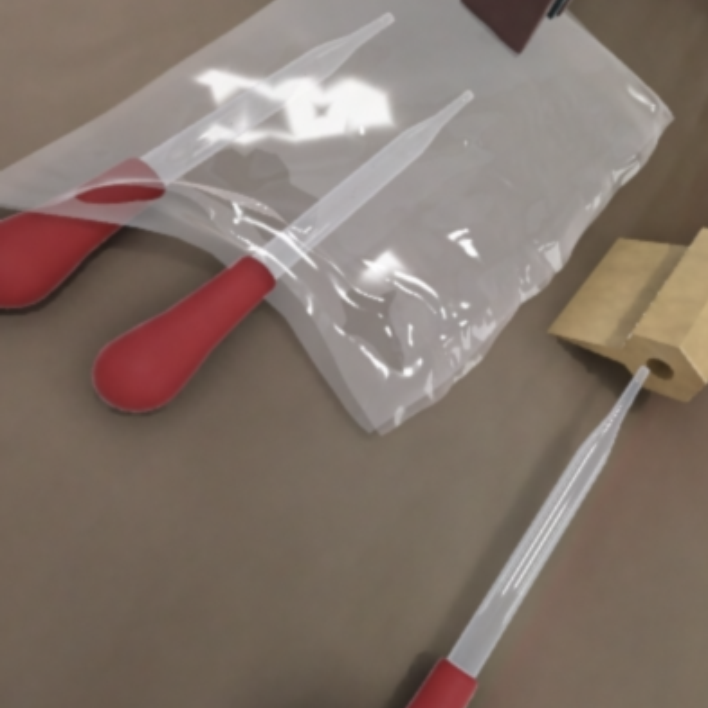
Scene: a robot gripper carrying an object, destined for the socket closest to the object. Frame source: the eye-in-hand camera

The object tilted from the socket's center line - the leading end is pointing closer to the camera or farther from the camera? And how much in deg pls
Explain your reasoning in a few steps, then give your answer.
If it were straight, the object would be seen about 59° from end-on
It's seen about 66° from end-on
Its rear end leans 66 - 59 = 7° farther from the camera, so its leading end points closer to the camera
Answer: 7° closer

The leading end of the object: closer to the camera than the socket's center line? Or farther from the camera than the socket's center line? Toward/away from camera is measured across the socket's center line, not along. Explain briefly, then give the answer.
Leading end at (645, 369), socket at (660, 369)
Gap along the axis ≈ 1.0 mm
Pushed straight in, it lands at (646, 366)
Its miss has a component of 4.8 px farther from the camera
Scale that way ≈ 2.13 px/mm
Offset = 4.8 / 2.13 = 2.3 mm
Answer: Farther
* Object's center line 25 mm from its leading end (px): (594, 451)
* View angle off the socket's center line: 58°
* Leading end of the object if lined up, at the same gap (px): (658, 372)
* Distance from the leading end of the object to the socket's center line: 3.8 mm
